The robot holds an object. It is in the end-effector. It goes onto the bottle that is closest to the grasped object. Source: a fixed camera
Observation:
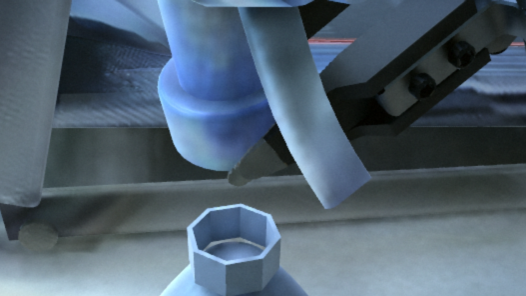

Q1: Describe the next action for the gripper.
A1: Tilt the object's top 8° right and 11° to the far side, pivoting on its bottom. Move the object 2.6 mm to the far side. Then guide it straight on.

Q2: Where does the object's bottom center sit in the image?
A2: x=237, y=124

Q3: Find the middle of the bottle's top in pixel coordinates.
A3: x=233, y=232

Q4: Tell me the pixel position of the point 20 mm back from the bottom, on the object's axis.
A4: x=223, y=55

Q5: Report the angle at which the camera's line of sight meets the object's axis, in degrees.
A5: 50

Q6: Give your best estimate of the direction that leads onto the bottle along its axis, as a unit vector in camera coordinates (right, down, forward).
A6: [-0.03, 0.82, 0.57]

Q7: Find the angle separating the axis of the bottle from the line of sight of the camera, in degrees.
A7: 50

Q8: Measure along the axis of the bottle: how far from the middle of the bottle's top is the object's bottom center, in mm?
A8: 36.6 mm

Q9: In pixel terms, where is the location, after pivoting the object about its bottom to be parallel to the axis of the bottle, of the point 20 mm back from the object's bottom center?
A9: x=237, y=46

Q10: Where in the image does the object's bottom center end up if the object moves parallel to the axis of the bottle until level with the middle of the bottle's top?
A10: x=237, y=238

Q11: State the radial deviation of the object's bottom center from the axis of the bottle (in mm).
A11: 2.7
